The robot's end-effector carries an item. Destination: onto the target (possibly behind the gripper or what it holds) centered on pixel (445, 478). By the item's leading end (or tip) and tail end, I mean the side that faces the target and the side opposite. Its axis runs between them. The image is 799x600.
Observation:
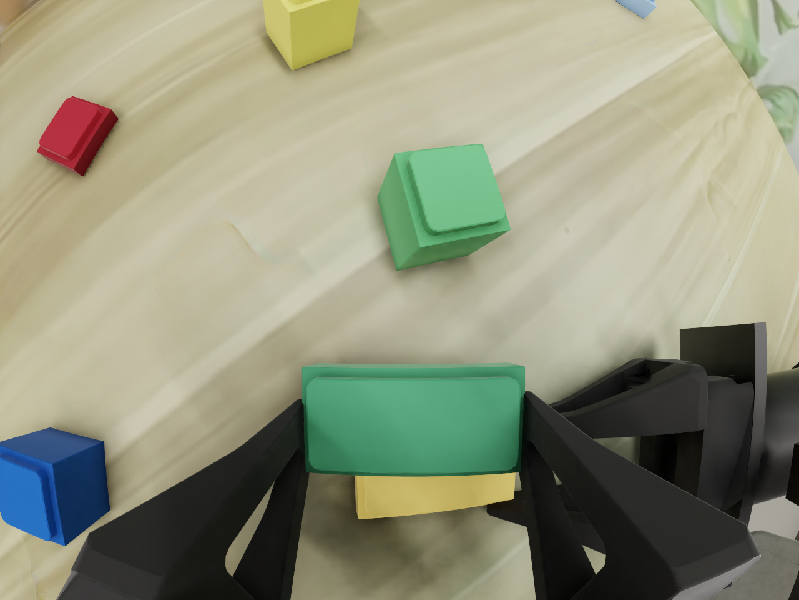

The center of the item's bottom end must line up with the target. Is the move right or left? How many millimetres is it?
right, 14.0 mm
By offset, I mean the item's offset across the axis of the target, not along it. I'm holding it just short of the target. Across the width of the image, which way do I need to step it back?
To the right.
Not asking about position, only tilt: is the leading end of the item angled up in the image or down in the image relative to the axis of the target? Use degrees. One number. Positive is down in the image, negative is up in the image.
-1
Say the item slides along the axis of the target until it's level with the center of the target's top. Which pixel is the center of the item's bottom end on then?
[407, 407]
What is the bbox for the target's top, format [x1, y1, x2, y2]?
[363, 436, 517, 518]
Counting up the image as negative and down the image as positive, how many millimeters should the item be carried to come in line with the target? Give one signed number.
+27.8 mm
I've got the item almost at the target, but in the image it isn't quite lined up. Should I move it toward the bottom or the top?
bottom
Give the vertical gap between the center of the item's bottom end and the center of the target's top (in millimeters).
8.4 mm
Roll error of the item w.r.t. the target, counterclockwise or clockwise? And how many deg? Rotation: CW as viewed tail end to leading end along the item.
clockwise, 1°
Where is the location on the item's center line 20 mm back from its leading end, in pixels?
[413, 425]
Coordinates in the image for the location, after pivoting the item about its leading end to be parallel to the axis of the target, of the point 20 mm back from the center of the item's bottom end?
[430, 423]
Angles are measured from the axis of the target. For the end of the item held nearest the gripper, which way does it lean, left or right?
left
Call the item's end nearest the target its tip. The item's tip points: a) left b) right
b
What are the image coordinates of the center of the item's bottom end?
[413, 411]
